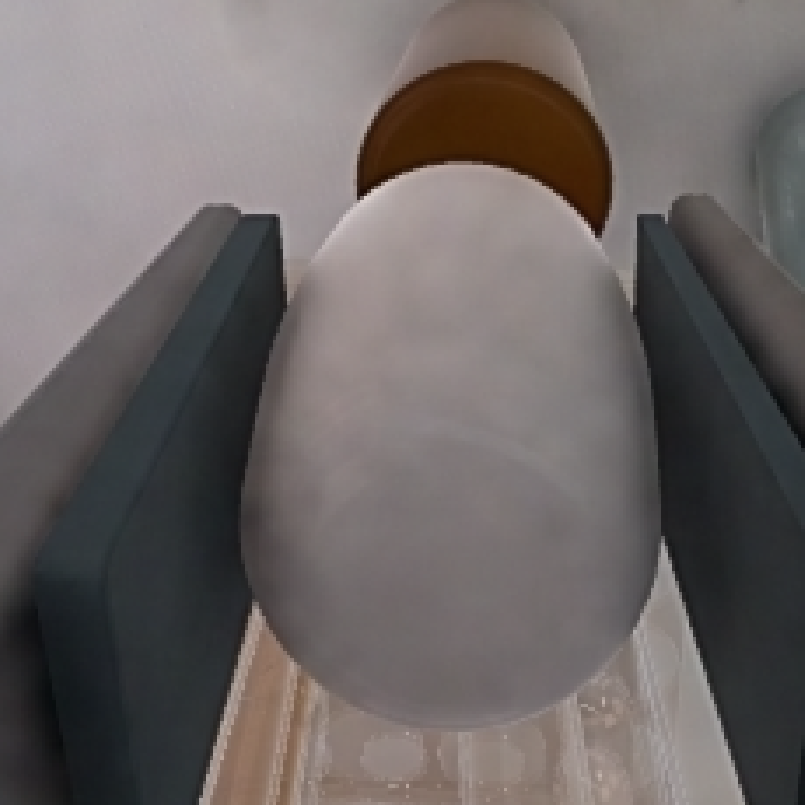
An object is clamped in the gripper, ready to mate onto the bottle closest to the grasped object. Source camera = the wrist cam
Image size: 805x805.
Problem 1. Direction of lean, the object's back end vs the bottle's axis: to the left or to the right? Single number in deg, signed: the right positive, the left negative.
0
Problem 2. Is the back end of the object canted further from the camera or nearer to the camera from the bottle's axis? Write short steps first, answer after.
If it were straight, the object would be seen about 27° from end-on
It's seen about 19° from end-on
Its back end leans 27 - 19 = 8° nearer to the camera, so its leading end points further from the camera
So: Nearer
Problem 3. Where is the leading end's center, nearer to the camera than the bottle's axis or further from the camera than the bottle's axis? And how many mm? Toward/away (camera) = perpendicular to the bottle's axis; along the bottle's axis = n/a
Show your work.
Leading end at [462, 311], bottle at [485, 194]
Gap along the axis ≈ 25.2 mm
Pushed straight on, it lands at [468, 217]
Its miss has a component of 22.9 px further from the camera
Scale that way ≈ 7.74 px/mm
Offset = 22.9 / 7.74 = 3.0 mm
So: Further, 3.0 mm
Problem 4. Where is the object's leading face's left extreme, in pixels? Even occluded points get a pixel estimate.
[311, 303]
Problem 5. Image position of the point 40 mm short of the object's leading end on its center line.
[448, 538]
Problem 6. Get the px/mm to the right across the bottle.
8.3
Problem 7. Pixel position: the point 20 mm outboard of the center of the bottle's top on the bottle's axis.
[483, 262]
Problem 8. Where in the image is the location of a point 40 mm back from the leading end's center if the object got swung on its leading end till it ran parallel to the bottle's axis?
[442, 622]
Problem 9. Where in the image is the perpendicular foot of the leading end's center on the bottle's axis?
[483, 284]
